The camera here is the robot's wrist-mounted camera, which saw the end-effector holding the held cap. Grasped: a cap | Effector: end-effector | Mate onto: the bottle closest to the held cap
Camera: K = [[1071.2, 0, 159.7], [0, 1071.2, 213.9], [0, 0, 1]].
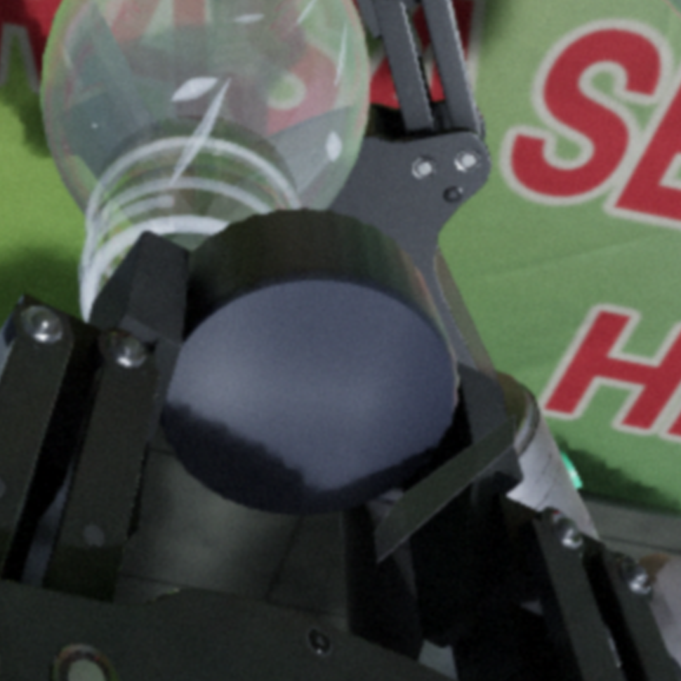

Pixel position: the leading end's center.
(293, 330)
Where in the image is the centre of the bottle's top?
(187, 310)
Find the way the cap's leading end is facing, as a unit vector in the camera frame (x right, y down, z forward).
[0.00, -0.45, 0.89]
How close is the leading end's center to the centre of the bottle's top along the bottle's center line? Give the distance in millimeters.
5.3 mm
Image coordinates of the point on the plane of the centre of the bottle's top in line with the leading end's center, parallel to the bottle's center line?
(292, 306)
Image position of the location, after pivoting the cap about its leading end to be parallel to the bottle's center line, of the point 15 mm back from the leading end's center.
(295, 404)
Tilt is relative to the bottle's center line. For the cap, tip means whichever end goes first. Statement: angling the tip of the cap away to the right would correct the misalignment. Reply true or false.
true
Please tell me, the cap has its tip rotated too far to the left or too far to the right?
Too far to the left.
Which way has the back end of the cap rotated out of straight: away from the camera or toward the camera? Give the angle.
Toward the camera, 8°
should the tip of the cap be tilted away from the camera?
no
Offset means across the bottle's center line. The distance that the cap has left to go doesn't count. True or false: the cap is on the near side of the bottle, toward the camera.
True
